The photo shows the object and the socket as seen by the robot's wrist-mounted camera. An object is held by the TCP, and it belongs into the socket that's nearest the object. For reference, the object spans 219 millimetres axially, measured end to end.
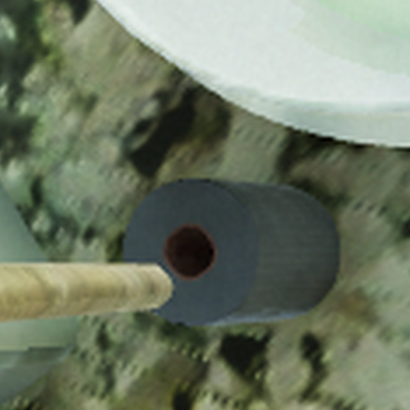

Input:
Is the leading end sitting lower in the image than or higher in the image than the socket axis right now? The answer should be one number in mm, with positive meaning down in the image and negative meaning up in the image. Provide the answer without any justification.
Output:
4.6
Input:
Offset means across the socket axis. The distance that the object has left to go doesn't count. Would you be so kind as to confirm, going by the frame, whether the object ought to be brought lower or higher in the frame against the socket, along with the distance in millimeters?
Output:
Higher, 4.6 mm
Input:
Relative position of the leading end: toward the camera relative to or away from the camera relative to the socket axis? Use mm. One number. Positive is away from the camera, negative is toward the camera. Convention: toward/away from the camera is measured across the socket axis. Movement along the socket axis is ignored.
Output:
-7.5
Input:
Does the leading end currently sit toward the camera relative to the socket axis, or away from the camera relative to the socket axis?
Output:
toward
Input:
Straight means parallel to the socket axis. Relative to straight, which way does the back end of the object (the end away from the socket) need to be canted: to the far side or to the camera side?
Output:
Far side
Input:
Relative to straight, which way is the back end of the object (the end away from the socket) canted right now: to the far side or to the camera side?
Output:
Camera side
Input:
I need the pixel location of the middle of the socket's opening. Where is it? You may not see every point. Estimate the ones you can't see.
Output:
(189, 251)
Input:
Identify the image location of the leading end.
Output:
(152, 286)
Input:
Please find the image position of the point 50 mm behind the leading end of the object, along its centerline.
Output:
(56, 290)
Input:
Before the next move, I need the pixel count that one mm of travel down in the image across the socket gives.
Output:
7.1
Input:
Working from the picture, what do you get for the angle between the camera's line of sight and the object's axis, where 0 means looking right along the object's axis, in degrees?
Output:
11°
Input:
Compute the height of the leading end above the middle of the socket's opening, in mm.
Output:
30.2 mm
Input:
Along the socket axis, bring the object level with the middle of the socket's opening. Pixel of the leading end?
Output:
(241, 283)
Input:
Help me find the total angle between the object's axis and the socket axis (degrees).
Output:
13°
